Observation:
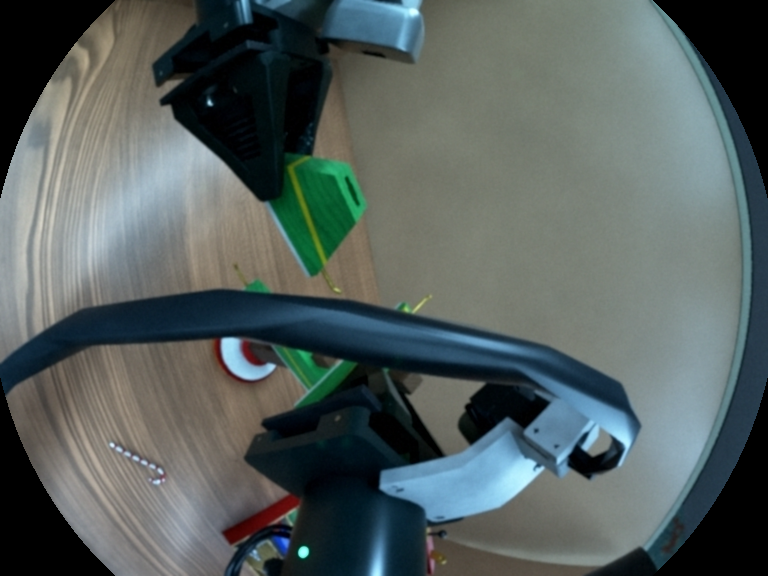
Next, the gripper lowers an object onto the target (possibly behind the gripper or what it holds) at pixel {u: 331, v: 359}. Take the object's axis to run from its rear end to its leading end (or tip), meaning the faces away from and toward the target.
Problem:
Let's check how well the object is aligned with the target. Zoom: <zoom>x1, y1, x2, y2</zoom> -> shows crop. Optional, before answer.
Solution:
<zoom>220, 250, 420, 450</zoom>
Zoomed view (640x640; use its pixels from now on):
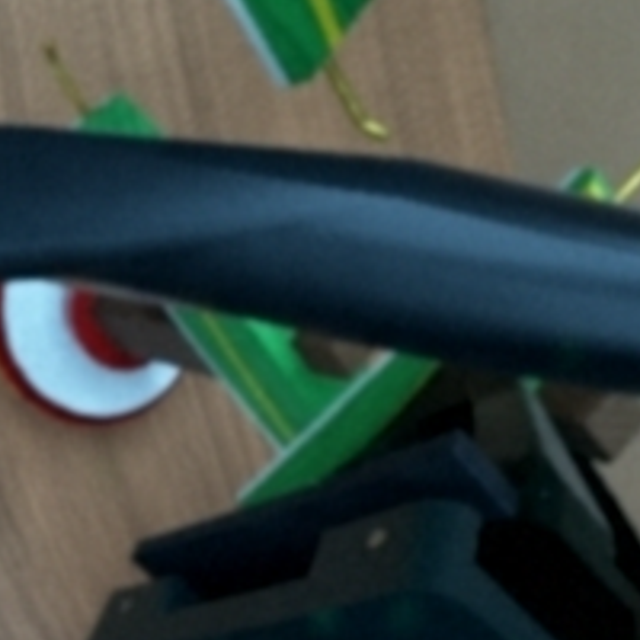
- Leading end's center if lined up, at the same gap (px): (442, 360)

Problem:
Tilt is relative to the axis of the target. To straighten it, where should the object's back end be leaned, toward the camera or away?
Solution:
It should be leaned away from the camera.
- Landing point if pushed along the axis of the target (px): (361, 349)

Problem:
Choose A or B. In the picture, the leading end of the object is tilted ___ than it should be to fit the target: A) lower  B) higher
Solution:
B
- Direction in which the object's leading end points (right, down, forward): [-0.55, 0.06, 0.84]
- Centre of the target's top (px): (356, 349)
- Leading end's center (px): (447, 360)
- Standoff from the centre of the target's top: 34 mm
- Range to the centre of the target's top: 25.2 cm
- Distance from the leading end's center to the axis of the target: 2 mm
